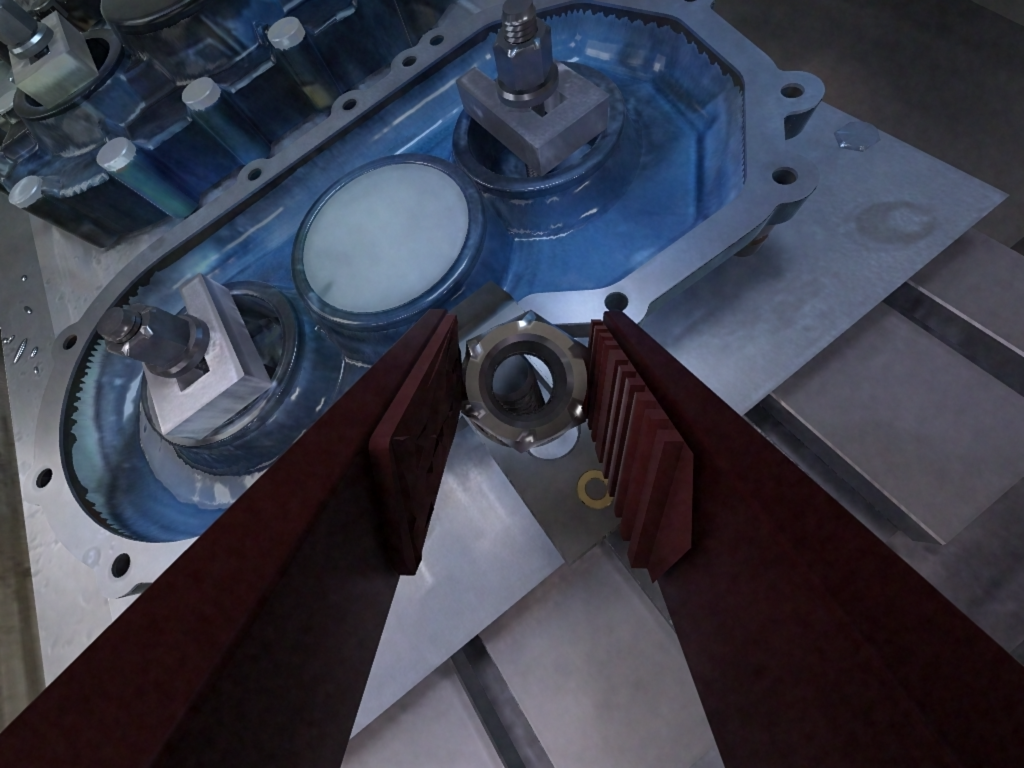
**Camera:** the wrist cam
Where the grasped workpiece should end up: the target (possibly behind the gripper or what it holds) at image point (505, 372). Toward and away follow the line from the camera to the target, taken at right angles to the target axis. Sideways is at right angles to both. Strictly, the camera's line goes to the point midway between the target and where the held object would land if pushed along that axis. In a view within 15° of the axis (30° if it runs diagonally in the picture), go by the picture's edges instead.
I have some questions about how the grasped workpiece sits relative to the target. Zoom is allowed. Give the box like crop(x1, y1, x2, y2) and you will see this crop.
crop(410, 290, 600, 480)
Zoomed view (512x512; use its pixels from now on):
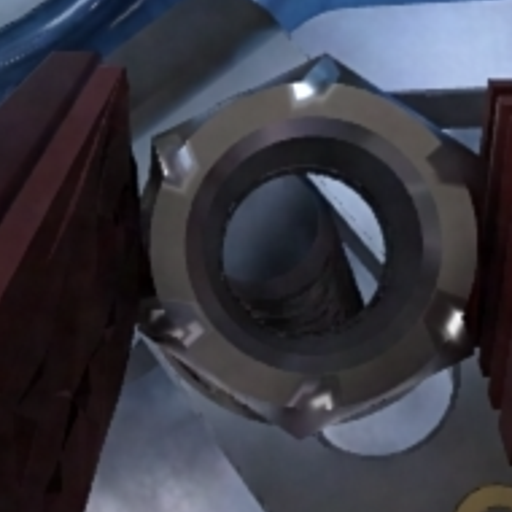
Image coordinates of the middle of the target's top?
[258, 223]
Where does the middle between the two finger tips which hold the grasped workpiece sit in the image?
[308, 190]
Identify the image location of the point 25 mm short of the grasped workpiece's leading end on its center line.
[313, 244]
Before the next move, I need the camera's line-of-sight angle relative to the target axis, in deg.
23°
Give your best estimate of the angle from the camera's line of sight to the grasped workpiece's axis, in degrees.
2°
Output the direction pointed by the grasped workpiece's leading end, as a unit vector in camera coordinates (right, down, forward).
[0.00, 0.03, 1.00]
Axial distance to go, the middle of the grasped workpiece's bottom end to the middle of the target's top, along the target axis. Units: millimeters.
5.6 mm
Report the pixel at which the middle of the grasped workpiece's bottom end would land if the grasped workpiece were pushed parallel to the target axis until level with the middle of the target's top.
[312, 270]
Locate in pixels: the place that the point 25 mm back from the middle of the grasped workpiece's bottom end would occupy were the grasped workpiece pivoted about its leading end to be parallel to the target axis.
[248, 146]
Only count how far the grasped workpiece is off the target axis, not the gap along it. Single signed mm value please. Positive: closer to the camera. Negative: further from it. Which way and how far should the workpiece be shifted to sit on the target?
-7.4
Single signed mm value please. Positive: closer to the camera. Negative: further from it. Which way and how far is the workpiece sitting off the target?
7.4
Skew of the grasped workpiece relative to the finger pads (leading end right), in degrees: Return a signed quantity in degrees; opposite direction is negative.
0
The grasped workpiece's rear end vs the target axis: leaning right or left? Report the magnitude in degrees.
Right, 1°
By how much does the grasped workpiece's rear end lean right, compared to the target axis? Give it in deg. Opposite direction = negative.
1
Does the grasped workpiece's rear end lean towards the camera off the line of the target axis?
Yes
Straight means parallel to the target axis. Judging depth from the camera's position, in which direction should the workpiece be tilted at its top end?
Away from the camera's position
